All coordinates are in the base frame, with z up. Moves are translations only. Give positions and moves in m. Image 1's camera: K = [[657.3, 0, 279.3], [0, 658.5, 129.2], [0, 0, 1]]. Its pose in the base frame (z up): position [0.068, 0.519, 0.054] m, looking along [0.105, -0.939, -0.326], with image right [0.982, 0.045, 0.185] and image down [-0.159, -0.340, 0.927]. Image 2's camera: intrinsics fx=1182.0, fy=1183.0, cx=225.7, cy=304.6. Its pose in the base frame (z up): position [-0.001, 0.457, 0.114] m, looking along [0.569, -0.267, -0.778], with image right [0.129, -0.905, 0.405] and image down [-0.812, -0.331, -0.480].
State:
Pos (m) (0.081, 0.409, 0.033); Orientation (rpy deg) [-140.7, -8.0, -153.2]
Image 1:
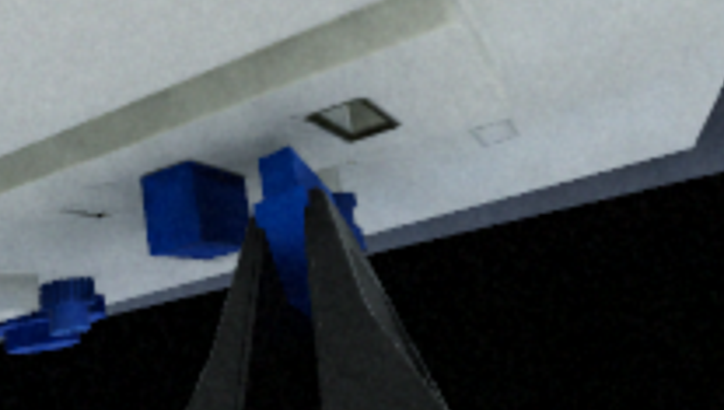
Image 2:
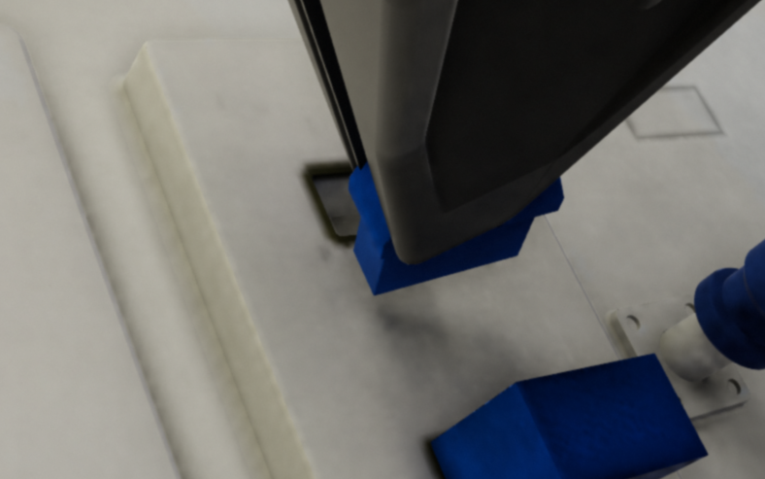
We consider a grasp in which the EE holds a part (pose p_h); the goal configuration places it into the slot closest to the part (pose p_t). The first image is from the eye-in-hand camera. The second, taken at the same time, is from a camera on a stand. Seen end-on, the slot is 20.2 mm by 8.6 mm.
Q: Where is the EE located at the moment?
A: (0.081, 0.409, 0.033)
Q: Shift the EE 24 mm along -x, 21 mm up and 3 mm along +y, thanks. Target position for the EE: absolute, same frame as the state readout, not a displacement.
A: (0.057, 0.412, 0.054)
